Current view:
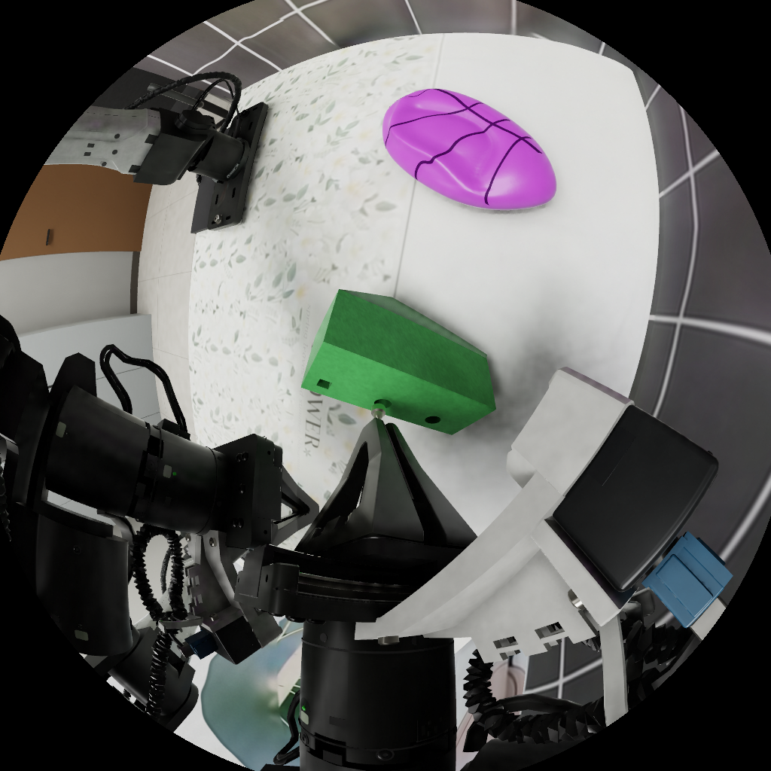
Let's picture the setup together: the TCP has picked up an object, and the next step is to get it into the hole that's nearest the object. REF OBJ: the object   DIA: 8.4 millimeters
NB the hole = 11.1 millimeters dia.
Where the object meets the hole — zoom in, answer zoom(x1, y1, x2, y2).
zoom(330, 350, 430, 450)
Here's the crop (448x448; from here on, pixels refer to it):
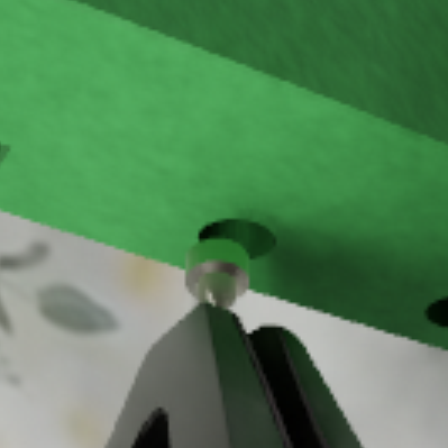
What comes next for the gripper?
Tilt the object's tail end 3 degrees to the left and 13 degrees further from the camera, pivoting on its leading end. Move the object 2 mm to the right and 9 mm further from the camera. Then slide it straight in.
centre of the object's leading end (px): (217, 260)
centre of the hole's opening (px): (236, 239)
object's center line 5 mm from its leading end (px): (217, 288)
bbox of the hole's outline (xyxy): [198, 219, 275, 259]
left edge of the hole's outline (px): (198, 236)
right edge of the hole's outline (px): (275, 242)
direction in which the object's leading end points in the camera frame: [-0.01, -0.67, 0.74]
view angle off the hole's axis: 59 degrees
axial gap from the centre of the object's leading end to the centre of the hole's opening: 9 mm
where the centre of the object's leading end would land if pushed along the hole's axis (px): (222, 203)
